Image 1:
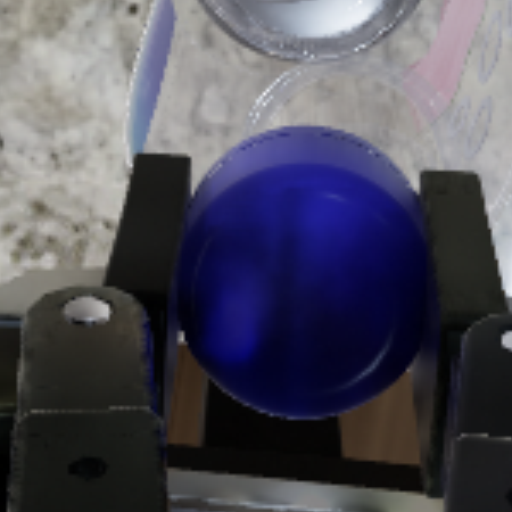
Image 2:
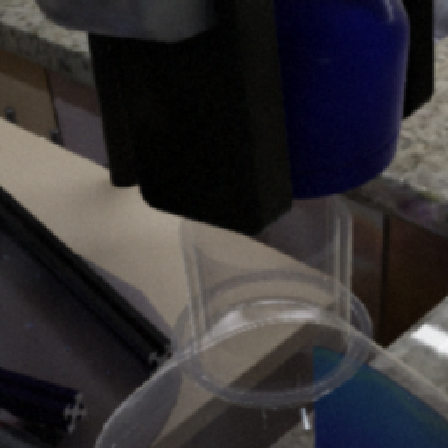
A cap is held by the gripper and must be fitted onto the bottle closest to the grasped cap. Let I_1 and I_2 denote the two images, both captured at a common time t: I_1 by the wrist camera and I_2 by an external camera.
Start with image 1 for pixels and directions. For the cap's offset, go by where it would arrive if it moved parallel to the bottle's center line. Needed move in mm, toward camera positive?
-0.7 mm

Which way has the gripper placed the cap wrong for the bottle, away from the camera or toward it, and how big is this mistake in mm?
Toward the camera, 0.7 mm.

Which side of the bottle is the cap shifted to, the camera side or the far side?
The camera side, 0.7 mm.

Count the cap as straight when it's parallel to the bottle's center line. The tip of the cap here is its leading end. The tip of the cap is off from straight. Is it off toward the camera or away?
away

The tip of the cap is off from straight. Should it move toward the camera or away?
toward

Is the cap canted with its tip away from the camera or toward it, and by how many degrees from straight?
Tip away from the camera, 4°

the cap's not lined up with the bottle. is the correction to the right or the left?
to the right
